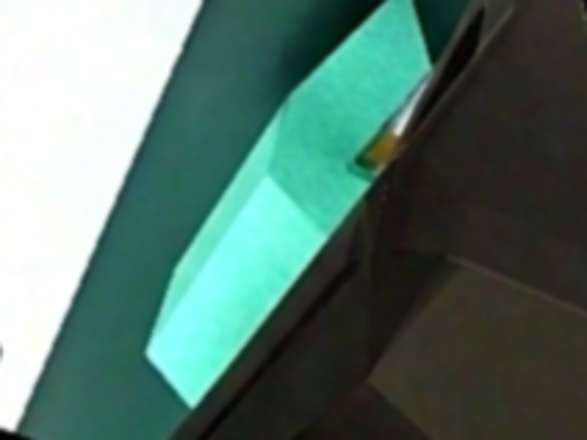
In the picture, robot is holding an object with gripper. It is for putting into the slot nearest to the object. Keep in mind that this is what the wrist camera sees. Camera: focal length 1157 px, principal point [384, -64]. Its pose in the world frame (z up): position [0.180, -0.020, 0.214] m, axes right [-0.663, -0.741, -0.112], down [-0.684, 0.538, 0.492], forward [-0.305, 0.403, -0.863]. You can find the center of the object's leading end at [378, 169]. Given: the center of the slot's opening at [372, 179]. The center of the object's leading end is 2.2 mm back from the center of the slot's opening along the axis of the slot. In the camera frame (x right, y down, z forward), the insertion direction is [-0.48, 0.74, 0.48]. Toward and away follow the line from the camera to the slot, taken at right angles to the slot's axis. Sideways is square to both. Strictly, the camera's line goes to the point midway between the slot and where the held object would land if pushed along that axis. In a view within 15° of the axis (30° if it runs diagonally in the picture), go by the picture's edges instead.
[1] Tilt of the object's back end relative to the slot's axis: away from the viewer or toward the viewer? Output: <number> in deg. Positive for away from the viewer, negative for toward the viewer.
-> -17.9
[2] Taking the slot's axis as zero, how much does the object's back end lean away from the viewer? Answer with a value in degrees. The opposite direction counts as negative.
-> -17.9
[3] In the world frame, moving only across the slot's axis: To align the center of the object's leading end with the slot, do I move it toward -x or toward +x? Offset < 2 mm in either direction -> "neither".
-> neither
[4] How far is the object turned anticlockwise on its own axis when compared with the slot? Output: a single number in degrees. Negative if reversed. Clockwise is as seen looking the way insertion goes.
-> 2.5
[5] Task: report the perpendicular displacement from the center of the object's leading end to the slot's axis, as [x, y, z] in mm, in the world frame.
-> [-0.1, 0.0, 0.3]
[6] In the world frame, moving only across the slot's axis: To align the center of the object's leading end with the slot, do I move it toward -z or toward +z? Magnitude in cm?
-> 0.03 cm +z
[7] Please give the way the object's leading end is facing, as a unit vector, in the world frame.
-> [-0.35, 0.88, -0.31]
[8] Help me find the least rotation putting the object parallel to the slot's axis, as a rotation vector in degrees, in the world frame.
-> [17, 6, -2]
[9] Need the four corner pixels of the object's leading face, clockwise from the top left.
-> [354, 156], [402, 176], [400, 182], [353, 162]
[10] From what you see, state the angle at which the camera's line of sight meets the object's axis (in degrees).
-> 34.0
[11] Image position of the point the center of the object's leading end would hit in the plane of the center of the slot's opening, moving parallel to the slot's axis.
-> [371, 177]
